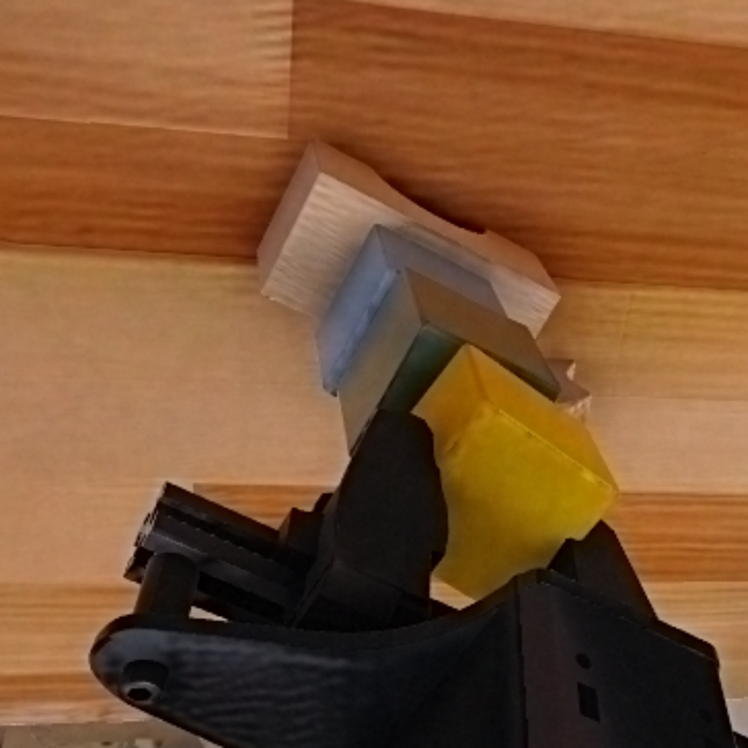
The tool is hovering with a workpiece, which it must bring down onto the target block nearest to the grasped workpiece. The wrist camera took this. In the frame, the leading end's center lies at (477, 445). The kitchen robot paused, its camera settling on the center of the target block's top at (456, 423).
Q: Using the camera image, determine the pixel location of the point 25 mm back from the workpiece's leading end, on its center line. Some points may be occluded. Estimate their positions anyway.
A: (497, 507)

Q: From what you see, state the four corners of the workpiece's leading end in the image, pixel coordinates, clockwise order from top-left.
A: (464, 338), (587, 425), (488, 542), (366, 465)

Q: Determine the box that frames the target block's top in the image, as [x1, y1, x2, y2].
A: [345, 320, 566, 516]

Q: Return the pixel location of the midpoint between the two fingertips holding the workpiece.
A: (467, 496)

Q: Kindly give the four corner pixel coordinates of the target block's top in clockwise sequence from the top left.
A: (423, 320), (566, 389), (485, 516), (345, 458)

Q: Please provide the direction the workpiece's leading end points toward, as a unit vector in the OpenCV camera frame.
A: [-0.15, -0.48, 0.86]

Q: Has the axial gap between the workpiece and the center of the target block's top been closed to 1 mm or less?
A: No

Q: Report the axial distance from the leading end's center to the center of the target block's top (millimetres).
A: 5 mm

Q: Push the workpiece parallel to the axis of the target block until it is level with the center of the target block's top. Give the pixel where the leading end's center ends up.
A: (473, 433)

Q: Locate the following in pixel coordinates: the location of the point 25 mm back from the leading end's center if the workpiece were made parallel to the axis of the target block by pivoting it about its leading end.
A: (504, 516)

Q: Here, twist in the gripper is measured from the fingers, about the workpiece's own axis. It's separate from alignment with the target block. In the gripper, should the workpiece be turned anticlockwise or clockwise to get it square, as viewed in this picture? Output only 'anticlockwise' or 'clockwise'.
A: anticlockwise

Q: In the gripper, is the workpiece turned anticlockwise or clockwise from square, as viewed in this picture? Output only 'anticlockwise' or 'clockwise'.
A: clockwise

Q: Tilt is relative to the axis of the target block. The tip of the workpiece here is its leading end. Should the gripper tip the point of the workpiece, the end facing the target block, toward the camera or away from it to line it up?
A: Toward the camera

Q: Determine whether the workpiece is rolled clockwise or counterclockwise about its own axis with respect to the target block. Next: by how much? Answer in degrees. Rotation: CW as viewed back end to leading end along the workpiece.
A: Clockwise, 8.3°

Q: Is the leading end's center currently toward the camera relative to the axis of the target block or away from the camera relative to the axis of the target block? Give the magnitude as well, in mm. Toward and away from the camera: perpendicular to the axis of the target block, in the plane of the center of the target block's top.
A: Away, 3 mm

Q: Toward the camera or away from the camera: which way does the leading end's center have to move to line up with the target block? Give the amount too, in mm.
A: Toward, 3 mm

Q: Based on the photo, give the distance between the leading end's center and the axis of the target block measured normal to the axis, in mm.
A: 4 mm

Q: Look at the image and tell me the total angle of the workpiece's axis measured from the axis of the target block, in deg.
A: 4.8°
